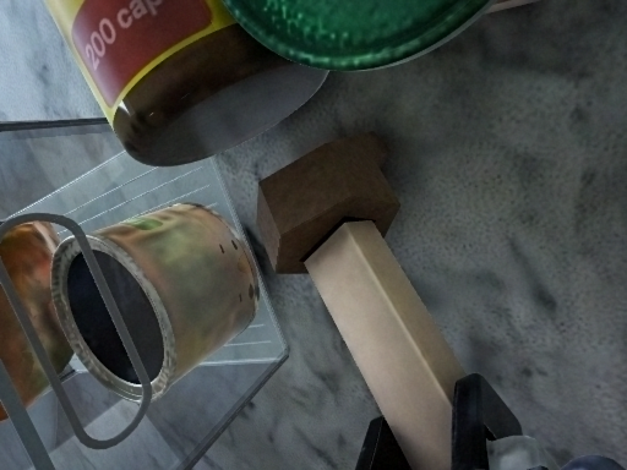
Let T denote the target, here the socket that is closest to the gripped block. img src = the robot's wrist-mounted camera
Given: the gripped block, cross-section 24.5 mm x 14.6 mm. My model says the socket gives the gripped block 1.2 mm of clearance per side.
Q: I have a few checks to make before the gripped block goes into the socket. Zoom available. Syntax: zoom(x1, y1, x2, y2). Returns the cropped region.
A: zoom(160, 80, 550, 470)
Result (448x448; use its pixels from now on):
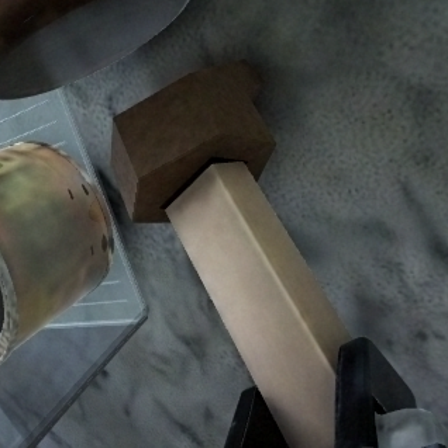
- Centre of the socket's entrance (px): (203, 185)
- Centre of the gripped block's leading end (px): (203, 185)
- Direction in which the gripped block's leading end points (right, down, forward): [-0.45, -0.82, 0.36]
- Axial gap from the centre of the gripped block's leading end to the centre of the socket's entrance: 0.2 cm
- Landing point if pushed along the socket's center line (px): (200, 180)
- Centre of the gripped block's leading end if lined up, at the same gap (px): (205, 190)
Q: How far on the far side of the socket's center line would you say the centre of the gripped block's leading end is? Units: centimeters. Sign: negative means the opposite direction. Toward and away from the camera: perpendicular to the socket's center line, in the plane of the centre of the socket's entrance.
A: -0.4
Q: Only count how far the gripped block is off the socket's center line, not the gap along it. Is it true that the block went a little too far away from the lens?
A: No
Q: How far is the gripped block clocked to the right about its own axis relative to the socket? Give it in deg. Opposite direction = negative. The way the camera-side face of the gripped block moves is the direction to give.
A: -2.9
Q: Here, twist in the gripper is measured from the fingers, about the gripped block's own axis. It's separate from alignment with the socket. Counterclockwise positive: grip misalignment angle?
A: +12.2°
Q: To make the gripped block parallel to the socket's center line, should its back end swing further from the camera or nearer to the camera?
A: Nearer
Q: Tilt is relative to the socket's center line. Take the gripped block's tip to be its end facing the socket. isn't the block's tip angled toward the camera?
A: yes
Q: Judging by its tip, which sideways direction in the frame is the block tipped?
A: Left
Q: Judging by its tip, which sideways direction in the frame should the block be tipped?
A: Right
